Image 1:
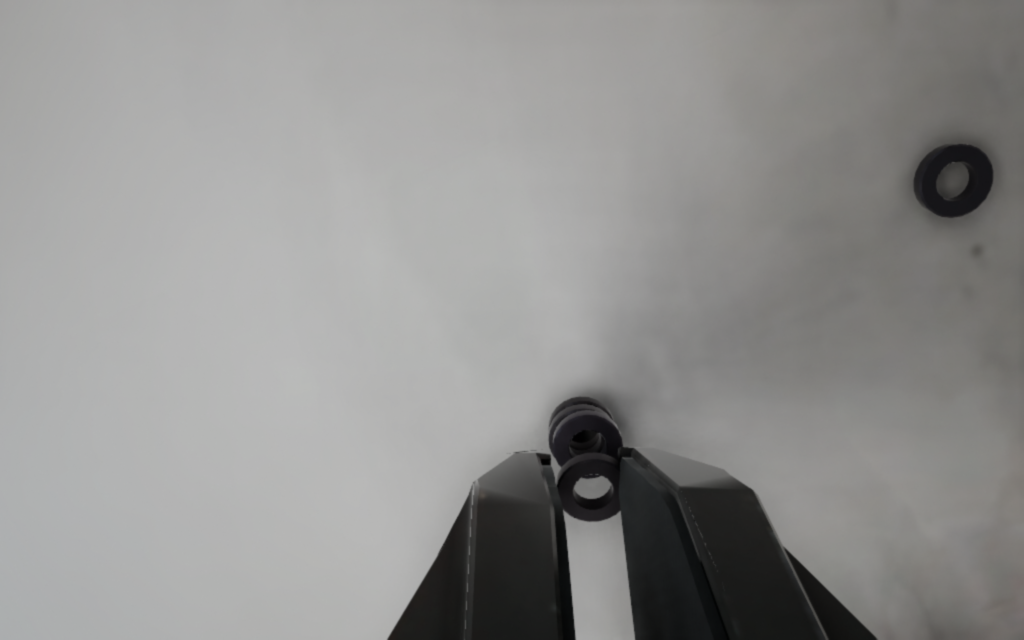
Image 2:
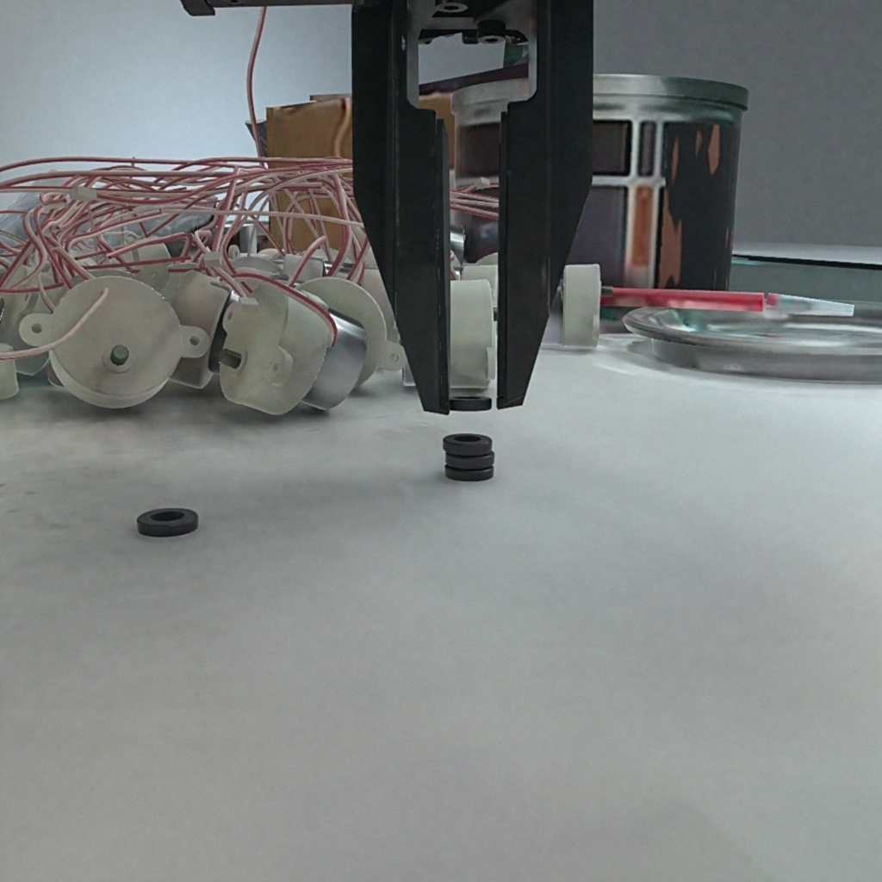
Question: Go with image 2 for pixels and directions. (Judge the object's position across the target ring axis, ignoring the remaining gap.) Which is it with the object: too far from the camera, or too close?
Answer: Too far from the camera, 2.5 mm.
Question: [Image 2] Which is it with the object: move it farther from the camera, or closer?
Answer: Move it closer to the camera, 2.5 mm.
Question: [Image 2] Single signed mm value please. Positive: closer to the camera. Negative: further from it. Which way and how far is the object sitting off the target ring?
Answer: -2.5
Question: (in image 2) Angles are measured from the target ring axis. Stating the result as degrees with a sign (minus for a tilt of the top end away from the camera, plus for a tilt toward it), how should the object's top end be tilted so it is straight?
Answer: +5°
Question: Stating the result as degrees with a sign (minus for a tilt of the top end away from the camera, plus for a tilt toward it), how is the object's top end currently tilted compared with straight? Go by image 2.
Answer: -5°
